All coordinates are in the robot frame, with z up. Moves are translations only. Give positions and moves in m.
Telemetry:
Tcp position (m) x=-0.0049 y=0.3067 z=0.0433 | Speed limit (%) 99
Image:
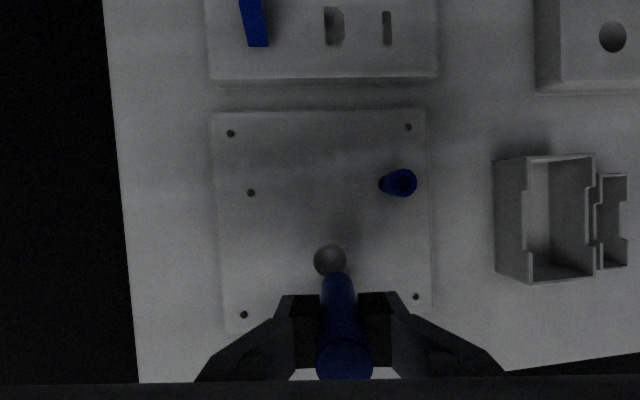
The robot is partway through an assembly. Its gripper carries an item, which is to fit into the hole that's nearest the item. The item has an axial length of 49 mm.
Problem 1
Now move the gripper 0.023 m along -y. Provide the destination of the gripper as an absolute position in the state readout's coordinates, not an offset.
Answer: x=-0.0049 y=0.2837 z=0.0433
